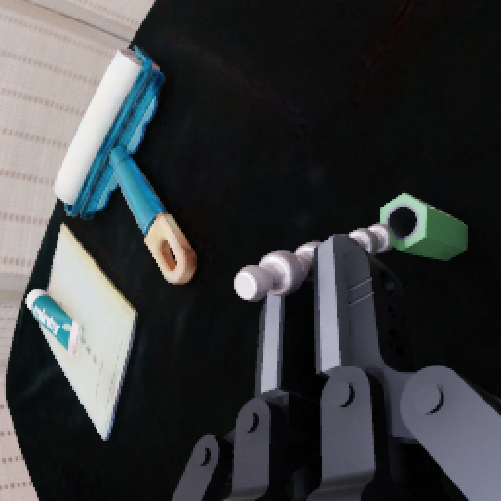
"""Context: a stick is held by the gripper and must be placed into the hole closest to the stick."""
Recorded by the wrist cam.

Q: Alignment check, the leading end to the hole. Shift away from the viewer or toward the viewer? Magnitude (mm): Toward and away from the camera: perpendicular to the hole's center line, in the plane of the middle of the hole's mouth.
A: 5 mm toward
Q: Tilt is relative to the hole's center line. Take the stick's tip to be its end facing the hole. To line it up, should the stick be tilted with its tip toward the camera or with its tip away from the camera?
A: Tilt it 10° with its tip toward the camera.
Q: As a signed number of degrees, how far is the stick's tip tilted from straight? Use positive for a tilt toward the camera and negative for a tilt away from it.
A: -10°
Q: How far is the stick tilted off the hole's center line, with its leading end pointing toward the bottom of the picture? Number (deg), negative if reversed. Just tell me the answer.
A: -12
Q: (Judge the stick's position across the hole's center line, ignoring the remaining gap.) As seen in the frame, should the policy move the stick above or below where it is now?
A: Above
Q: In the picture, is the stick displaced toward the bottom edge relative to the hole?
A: Yes
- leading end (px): (381, 237)
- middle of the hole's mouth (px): (402, 221)
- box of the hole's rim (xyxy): [388, 206, 416, 237]
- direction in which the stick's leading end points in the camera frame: [0.49, -0.16, 0.85]
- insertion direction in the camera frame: [0.59, 0.08, 0.81]
